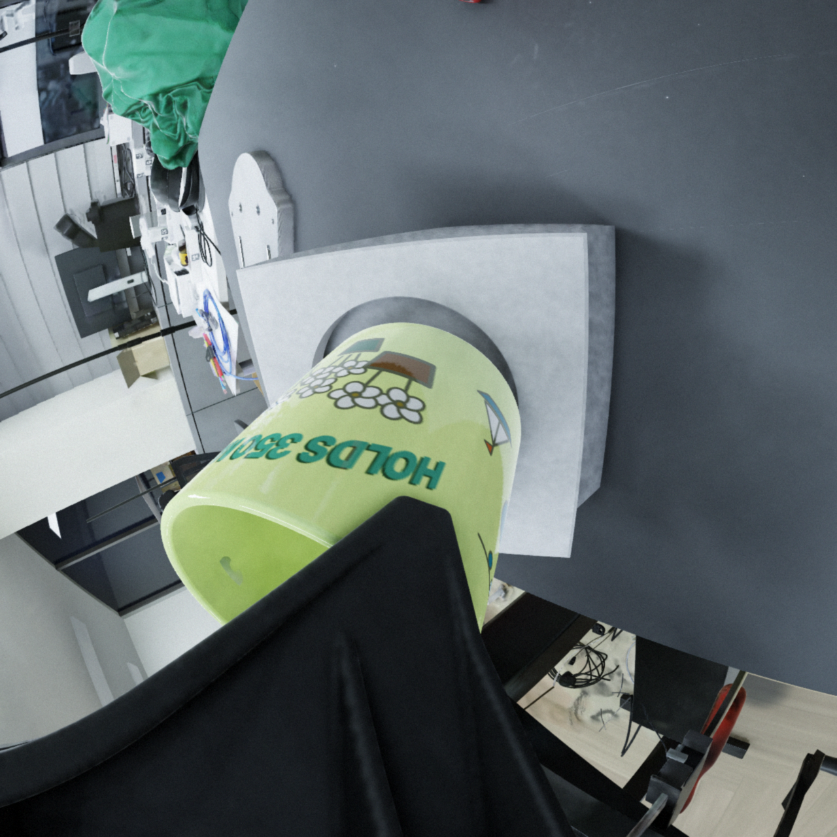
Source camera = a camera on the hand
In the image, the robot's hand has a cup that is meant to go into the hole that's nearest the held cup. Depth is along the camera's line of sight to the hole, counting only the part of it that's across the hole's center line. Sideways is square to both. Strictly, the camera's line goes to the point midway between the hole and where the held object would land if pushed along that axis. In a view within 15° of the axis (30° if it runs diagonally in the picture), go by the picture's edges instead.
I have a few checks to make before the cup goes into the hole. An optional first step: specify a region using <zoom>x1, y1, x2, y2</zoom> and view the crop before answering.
<zoom>190, 210, 590, 610</zoom>
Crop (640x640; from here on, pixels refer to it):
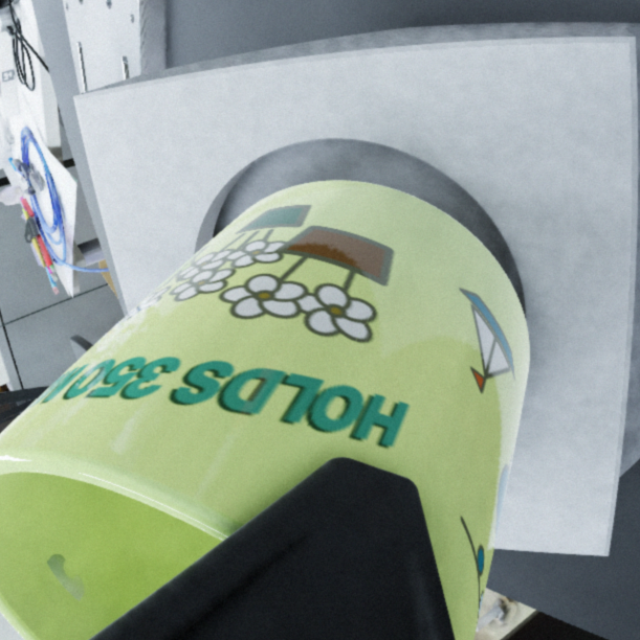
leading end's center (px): (360,338)
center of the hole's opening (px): (348,311)
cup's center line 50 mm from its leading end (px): (282,474)
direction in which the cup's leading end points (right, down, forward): [0.29, -0.52, 0.80]
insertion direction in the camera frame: [0.28, -0.47, 0.83]
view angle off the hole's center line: 33 degrees
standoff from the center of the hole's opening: 6 mm
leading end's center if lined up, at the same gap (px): (340,322)
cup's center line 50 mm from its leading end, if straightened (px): (283,464)
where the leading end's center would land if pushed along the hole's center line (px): (367,326)
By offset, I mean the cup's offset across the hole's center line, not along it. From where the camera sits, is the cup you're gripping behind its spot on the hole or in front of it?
Behind
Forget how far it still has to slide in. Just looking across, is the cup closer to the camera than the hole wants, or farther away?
farther away
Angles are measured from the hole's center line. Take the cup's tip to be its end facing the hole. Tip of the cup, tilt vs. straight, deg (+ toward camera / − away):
3°
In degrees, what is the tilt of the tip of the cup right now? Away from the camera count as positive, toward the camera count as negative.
-3°
